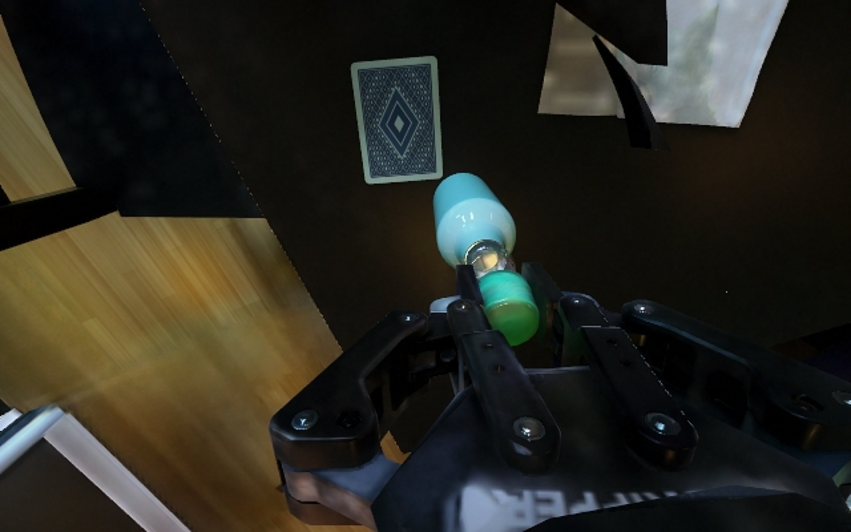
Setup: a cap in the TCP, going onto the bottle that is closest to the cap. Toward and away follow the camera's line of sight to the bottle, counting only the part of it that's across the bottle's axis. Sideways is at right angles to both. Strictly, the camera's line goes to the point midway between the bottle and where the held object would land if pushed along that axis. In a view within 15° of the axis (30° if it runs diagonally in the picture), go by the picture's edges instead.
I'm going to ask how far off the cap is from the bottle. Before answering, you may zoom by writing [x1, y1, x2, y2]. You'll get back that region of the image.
[430, 230, 570, 370]
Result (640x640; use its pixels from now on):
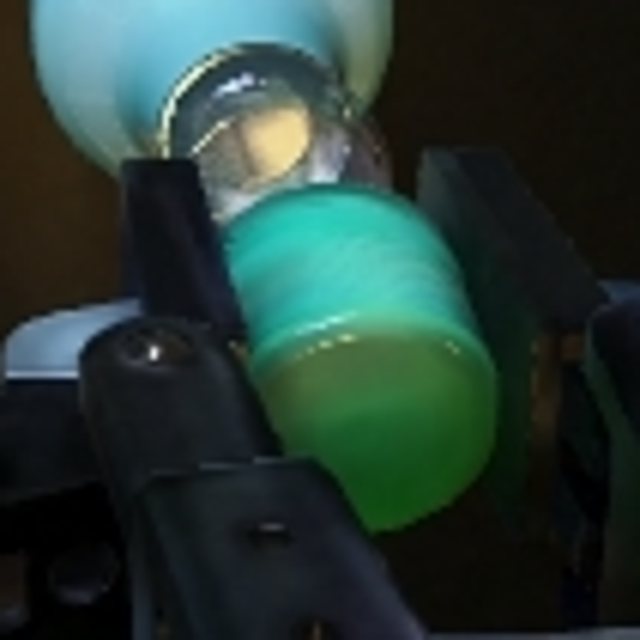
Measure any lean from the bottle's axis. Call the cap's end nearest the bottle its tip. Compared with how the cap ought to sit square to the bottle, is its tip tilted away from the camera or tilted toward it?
Toward it
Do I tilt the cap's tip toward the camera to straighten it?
No.
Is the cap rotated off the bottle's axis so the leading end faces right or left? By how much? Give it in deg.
Right, 3 degrees
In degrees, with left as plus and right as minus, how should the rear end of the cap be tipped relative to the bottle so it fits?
-3°
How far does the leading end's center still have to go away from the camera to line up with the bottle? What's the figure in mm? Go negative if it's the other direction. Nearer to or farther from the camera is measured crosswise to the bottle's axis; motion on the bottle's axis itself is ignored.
-1.8
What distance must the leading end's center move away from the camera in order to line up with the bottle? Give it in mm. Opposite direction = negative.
-1.8
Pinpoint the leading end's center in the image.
[319, 295]
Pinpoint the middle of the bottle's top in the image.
[303, 260]
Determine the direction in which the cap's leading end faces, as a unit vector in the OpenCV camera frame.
[-0.02, -0.51, 0.86]
